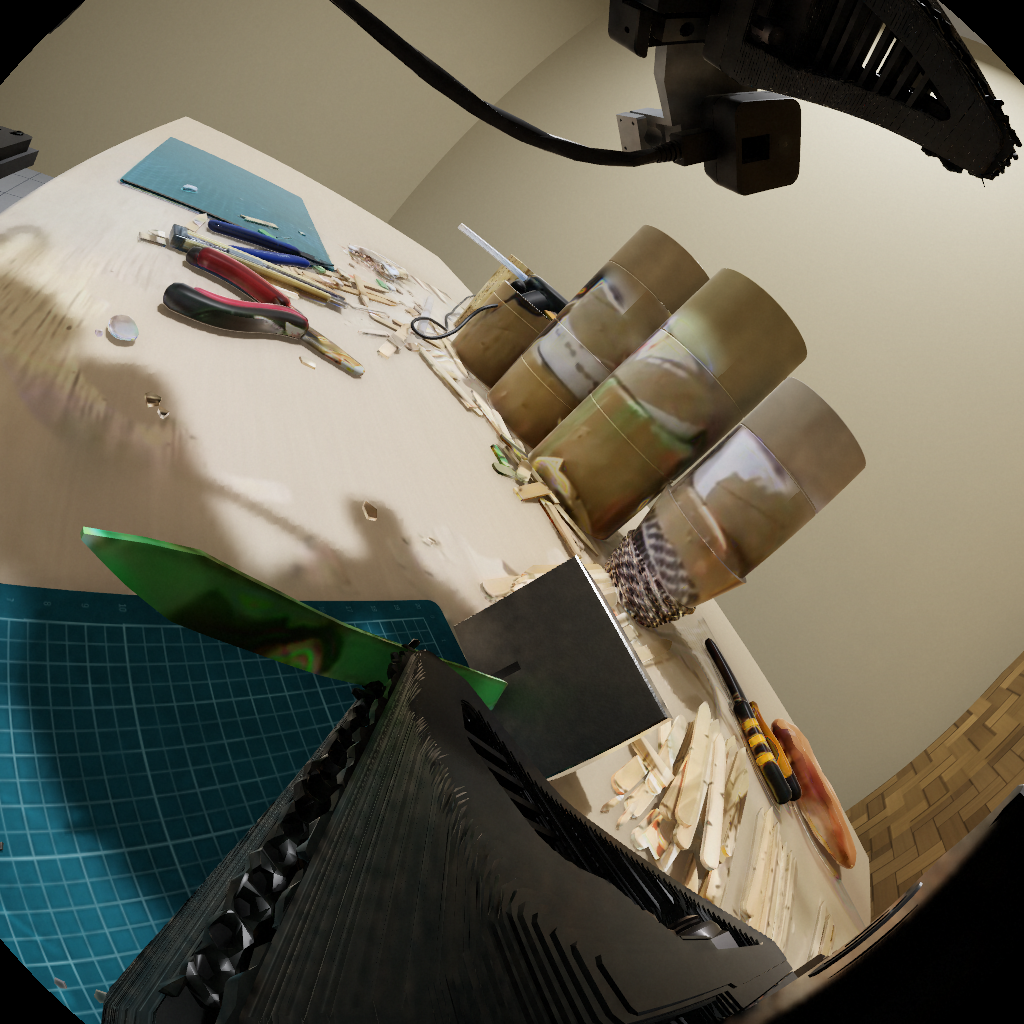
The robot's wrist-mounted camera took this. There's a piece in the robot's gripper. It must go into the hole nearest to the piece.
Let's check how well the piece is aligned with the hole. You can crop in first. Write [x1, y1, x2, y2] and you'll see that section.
[440, 650, 540, 750]
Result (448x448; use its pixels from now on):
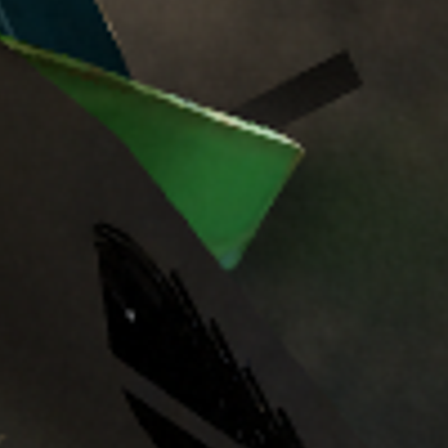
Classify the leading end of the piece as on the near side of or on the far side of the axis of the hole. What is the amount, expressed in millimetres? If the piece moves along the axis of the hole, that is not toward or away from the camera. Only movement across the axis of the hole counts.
0.7 mm to the near side
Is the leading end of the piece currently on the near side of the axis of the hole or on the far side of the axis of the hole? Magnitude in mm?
0.7 mm to the near side
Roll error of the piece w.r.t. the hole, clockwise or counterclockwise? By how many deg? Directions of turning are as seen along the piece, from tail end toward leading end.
33 degrees counterclockwise
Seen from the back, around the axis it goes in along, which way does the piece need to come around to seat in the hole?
Clockwise
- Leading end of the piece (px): (259, 203)
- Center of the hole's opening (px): (287, 102)
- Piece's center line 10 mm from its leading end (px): (196, 187)
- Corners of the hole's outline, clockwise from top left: (213, 119), (347, 48), (363, 85), (228, 155)
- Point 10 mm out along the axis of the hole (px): (224, 82)
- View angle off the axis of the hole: 24 degrees
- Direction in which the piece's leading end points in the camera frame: [0.35, 0.45, 0.82]
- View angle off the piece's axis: 23 degrees
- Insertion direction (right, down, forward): [0.37, 0.43, 0.82]
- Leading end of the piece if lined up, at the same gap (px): (278, 99)
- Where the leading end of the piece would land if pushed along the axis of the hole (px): (269, 205)
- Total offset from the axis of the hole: 7.0 mm
